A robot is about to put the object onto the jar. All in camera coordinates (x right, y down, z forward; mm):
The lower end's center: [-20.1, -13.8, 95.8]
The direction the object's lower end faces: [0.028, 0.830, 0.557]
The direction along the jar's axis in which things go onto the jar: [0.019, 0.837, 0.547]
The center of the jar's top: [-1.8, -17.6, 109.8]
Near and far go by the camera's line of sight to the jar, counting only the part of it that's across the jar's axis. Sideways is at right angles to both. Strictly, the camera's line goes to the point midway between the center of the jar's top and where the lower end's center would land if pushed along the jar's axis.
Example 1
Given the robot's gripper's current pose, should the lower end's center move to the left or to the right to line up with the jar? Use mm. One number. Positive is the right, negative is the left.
19.8
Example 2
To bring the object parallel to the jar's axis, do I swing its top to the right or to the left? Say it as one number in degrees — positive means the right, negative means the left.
1
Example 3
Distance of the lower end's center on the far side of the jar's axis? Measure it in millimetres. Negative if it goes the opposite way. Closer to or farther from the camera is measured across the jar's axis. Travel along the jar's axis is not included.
-11.5
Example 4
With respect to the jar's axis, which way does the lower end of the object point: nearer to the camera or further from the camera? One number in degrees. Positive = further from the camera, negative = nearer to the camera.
1
